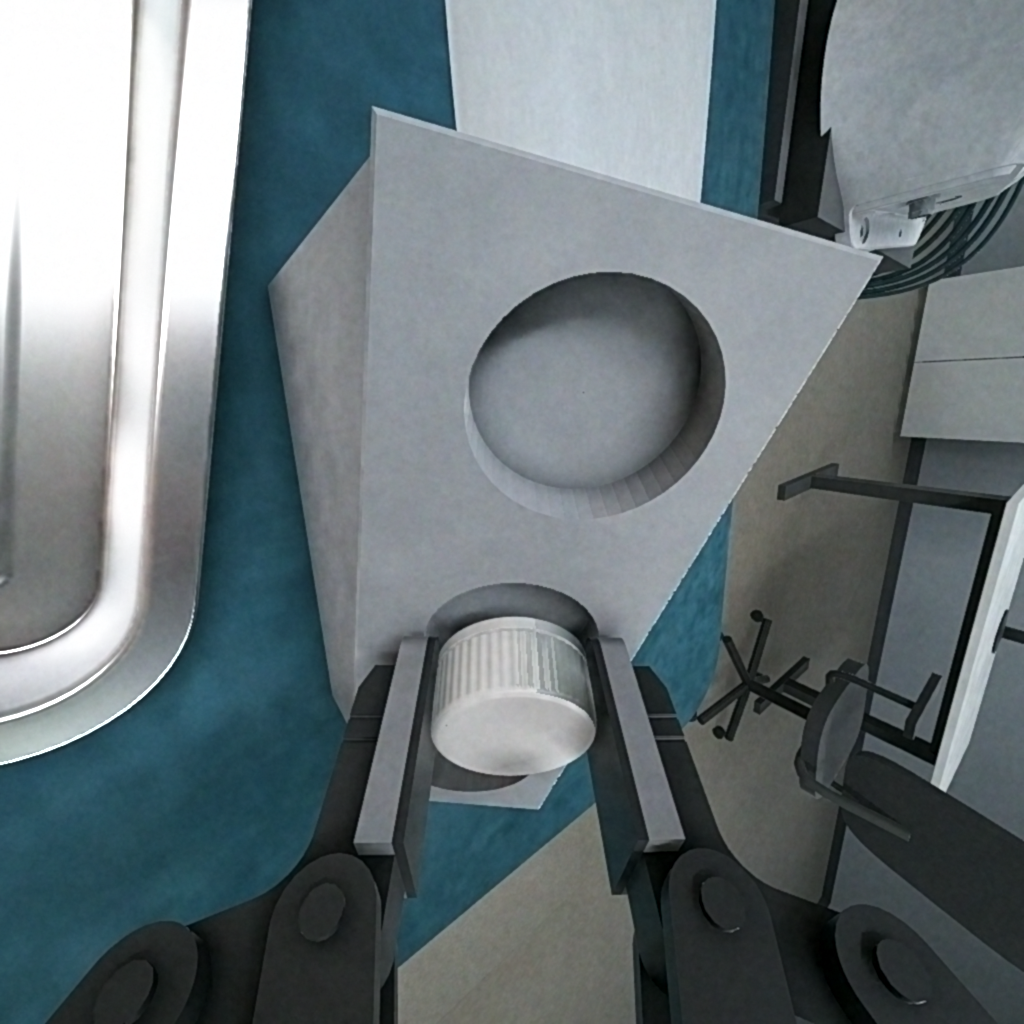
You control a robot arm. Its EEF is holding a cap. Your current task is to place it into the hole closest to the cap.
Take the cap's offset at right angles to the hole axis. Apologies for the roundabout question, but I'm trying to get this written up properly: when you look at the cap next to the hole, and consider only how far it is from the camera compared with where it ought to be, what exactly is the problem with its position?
It's too far from the camera
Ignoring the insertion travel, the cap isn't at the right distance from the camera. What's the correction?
Bring it closer to the camera.
